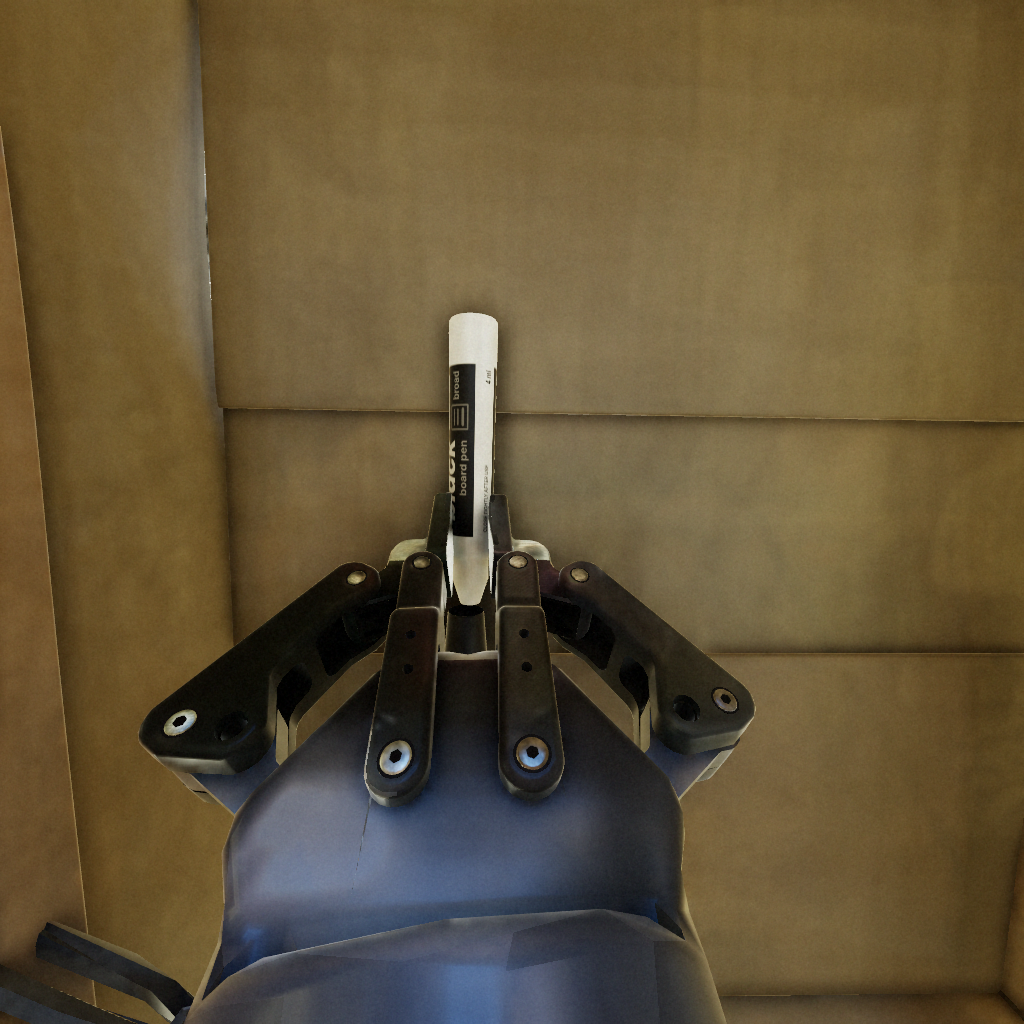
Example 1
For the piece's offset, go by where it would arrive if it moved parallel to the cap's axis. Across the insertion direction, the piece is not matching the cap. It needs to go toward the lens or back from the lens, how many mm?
Back from the lens, 2 mm.
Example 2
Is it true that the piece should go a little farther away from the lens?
Yes
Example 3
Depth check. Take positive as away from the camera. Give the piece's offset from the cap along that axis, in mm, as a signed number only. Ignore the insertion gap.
-2
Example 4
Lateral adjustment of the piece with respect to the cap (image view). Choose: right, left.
Left
